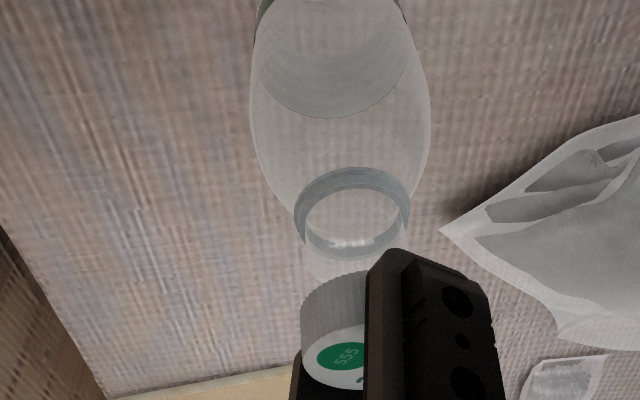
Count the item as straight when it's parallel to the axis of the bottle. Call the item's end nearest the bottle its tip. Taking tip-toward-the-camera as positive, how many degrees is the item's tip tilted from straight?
4 degrees
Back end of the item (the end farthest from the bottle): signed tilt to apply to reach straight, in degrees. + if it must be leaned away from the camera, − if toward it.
-4°
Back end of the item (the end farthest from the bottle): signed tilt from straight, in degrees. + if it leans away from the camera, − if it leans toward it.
4°
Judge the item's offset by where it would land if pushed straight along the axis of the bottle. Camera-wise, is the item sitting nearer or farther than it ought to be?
nearer
